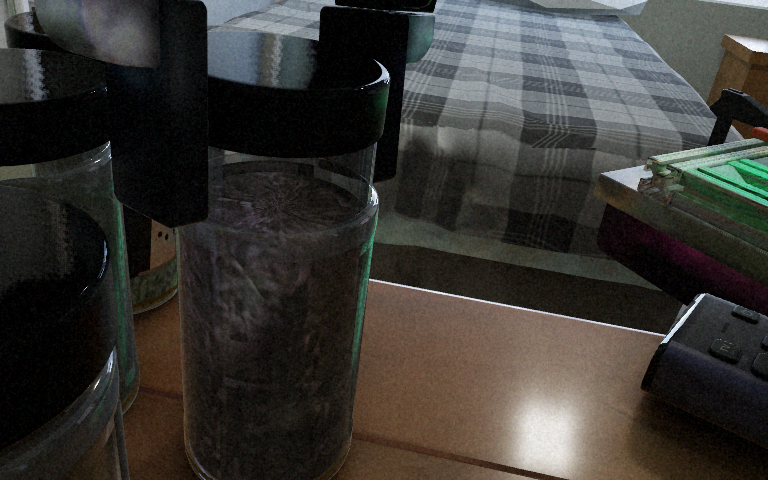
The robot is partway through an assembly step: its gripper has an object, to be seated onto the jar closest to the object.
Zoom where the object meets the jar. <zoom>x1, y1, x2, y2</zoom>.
<zoom>100, 0, 460, 360</zoom>
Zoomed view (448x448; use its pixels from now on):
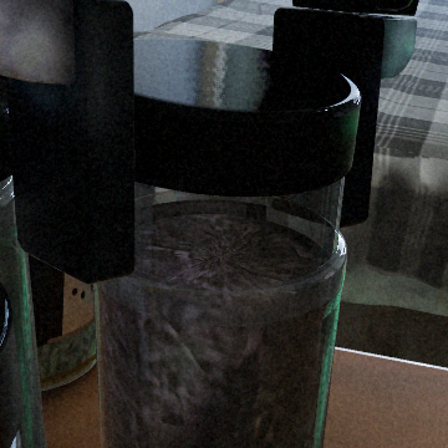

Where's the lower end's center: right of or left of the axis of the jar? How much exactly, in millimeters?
Left, 1.4 mm

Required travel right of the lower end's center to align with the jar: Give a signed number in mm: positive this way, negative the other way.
1.4

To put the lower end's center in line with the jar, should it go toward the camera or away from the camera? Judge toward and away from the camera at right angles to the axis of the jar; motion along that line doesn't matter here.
Toward
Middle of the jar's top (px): [221, 231]
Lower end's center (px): [216, 144]
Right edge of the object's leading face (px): [351, 157]
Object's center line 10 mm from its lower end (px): [220, 83]
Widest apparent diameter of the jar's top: 258 px
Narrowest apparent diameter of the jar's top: 106 px

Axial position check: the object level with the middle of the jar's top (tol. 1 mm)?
No
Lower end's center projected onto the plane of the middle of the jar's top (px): [213, 227]
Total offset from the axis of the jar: 2.0 mm
